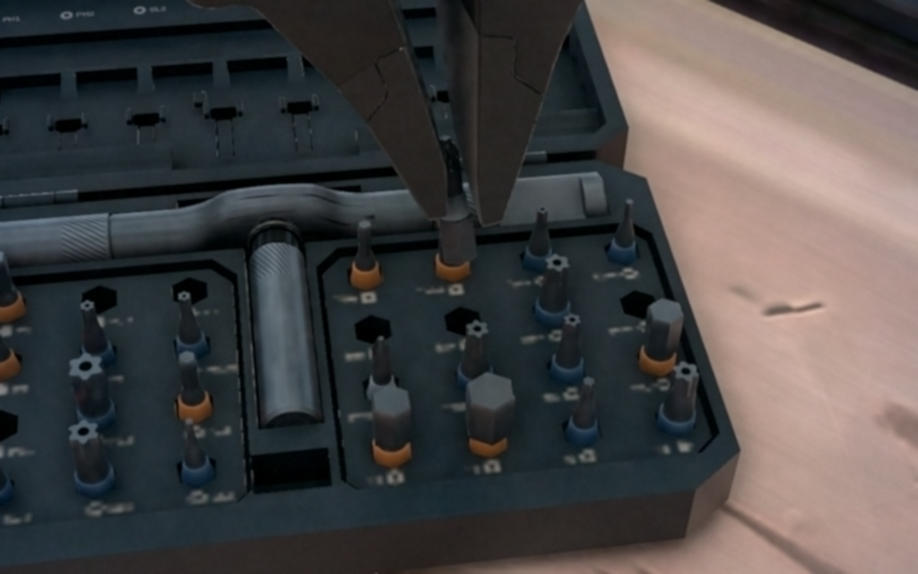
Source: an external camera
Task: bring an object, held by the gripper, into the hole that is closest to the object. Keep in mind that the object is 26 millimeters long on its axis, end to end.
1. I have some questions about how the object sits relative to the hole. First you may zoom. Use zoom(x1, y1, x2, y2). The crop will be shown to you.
zoom(320, 130, 580, 390)
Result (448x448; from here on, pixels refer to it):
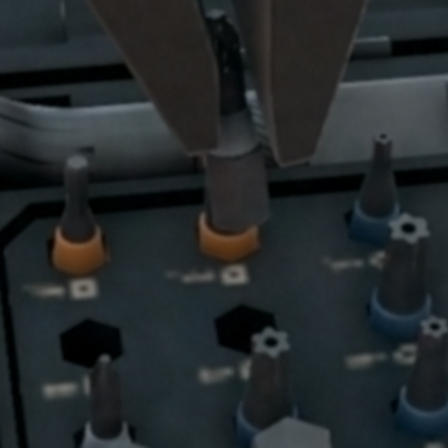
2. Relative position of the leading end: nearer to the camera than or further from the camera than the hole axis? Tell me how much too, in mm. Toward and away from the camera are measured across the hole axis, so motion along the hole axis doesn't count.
Further, 3 mm
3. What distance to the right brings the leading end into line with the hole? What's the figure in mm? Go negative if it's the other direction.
1
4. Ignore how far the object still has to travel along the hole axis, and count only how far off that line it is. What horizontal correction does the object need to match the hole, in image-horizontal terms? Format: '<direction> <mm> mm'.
right 1 mm
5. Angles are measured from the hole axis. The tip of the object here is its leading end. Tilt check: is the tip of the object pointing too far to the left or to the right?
right
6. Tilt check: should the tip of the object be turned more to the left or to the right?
left
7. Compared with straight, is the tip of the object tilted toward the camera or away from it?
The tip is tilted 14° toward the camera.
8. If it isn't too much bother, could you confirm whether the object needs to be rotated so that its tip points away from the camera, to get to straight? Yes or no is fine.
Yes
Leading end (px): x=240, y=217
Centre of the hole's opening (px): x=246, y=329
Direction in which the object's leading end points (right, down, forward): [0.11, 0.84, 0.53]
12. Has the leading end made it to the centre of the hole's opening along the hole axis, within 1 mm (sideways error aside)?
No
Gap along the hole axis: 15 mm
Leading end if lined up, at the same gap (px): x=250, y=237
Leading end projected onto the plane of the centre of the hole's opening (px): x=237, y=309
